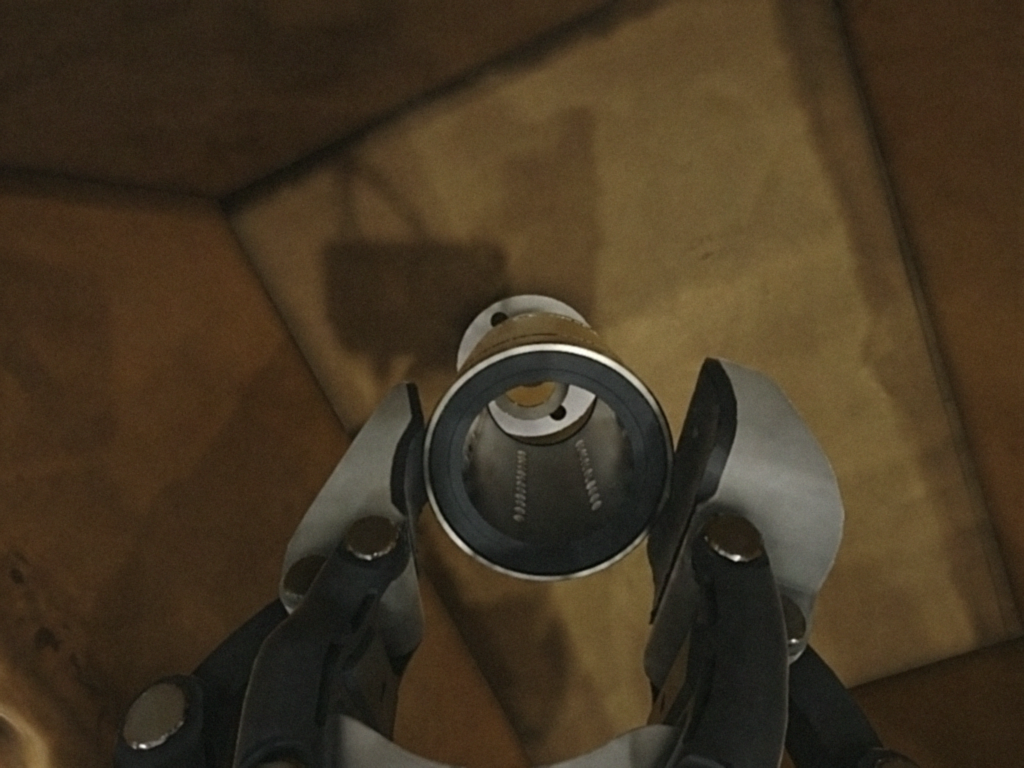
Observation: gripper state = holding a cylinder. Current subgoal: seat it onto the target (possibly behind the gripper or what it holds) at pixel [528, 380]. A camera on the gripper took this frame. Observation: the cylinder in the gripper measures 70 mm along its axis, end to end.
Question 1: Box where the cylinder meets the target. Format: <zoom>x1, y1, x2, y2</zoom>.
<zoom>400, 240, 710, 550</zoom>
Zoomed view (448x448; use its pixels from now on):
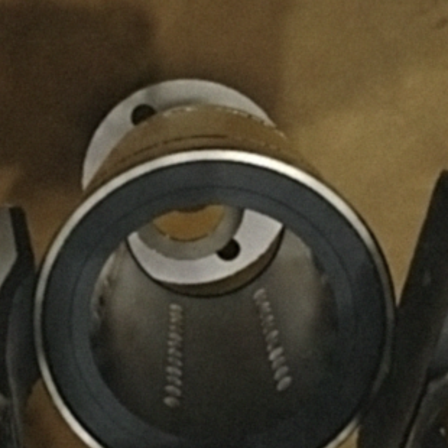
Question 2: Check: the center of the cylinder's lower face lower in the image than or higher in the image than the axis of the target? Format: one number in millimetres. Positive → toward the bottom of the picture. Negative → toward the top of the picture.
0.6
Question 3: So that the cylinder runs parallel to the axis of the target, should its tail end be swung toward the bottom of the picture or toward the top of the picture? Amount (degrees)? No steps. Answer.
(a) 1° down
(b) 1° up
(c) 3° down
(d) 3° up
c
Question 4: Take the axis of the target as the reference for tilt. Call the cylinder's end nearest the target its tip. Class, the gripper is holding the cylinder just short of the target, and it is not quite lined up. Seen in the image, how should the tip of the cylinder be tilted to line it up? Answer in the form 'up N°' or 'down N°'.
up 3°
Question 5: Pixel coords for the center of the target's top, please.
(185, 203)
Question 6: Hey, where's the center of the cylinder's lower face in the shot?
(203, 218)
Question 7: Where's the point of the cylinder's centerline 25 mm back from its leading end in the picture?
(205, 247)
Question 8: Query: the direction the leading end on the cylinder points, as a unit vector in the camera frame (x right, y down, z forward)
[0.03, -0.21, 0.98]
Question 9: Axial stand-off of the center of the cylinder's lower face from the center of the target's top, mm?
Can't tell exactly from nearly end-on: roughly 0 to 16 mm. A side view would help.
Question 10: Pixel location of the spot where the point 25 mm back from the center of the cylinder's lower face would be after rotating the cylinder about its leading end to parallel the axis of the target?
(204, 253)
